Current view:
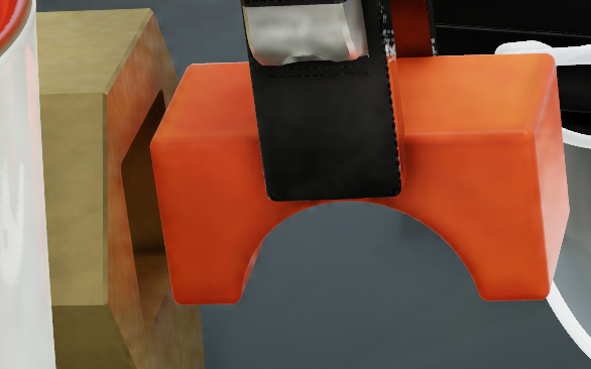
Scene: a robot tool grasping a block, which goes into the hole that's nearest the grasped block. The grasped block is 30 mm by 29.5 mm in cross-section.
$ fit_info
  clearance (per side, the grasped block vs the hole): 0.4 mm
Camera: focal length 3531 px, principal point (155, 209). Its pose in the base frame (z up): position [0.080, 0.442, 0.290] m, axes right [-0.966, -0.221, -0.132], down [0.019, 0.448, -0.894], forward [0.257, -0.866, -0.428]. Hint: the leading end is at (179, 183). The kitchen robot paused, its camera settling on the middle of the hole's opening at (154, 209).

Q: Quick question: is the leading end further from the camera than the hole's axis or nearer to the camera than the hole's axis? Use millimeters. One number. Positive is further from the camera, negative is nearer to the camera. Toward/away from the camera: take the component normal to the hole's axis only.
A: -3
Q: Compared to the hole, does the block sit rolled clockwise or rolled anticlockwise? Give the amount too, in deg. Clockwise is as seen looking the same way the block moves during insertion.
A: 1.4° anticlockwise
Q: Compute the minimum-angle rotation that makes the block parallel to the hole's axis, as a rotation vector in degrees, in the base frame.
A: [0, 0, 0]
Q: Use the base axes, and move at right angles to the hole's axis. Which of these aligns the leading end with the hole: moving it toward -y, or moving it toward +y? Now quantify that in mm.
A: 1 mm -y
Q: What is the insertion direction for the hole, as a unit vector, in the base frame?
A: [1.00, 0.00, 0.00]
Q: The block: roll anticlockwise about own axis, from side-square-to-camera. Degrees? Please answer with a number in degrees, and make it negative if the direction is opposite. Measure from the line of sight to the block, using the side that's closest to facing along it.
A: +27.1
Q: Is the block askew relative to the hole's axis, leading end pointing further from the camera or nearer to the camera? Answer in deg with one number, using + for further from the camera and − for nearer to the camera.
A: -0.2
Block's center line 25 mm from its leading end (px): (329, 180)
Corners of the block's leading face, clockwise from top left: (185, 61), (209, 222), (172, 308), (146, 142)
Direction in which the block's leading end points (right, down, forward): [-0.97, 0.02, 0.25]
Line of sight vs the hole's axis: 75.1°
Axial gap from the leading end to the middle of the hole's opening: 5 mm
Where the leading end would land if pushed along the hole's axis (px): (148, 184)
